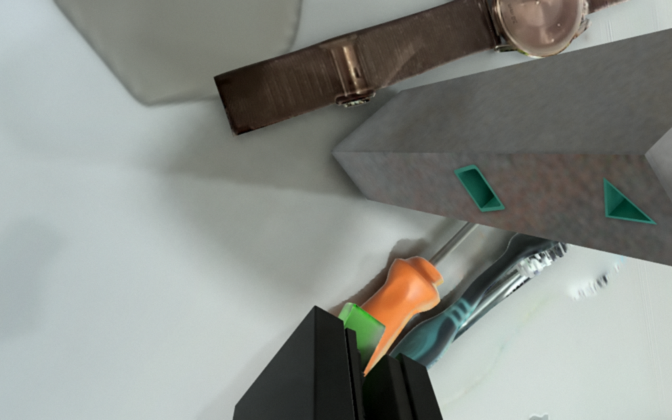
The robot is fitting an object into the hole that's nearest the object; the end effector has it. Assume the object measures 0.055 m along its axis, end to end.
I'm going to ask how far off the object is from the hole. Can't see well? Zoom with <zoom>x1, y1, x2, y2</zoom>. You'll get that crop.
<zoom>330, 120, 600, 390</zoom>
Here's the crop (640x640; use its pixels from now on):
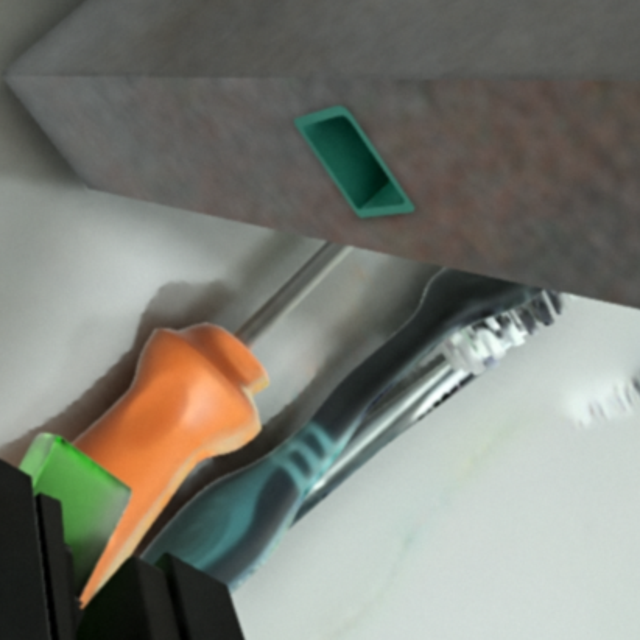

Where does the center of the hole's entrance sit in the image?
x=352, y=164

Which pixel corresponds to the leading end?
x=87, y=455

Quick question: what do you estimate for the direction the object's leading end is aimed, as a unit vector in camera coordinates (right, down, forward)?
[0.48, -0.84, 0.26]

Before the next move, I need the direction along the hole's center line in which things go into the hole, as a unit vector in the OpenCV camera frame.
[0.74, -0.65, 0.18]

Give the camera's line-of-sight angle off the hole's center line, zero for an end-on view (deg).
68°

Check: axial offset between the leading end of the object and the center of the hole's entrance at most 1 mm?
no

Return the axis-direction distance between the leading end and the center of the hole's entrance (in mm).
36.1 mm

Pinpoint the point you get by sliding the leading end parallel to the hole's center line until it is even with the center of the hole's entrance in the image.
x=373, y=188

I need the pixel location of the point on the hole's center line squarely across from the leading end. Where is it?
x=65, y=431

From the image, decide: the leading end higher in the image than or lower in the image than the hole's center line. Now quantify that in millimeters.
lower, 2.8 mm

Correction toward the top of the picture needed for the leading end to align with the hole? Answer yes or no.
yes

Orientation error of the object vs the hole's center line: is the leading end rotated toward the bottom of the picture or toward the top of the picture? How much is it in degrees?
up, 19°

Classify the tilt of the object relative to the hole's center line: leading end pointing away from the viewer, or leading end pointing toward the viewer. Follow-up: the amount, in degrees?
away, 2°
